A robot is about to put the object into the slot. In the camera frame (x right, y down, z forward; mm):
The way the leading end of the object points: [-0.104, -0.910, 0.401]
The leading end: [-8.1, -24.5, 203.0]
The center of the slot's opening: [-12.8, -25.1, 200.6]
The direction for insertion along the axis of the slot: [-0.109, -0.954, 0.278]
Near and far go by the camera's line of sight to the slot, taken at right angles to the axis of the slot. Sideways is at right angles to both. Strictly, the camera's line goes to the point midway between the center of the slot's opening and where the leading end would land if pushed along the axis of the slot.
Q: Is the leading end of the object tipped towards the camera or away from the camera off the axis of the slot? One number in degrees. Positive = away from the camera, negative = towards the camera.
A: 8

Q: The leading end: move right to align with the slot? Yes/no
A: no

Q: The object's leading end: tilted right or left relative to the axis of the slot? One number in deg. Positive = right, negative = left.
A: 0

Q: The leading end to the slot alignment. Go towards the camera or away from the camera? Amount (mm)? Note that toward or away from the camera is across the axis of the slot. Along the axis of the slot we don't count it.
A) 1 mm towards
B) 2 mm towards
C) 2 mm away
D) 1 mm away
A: B
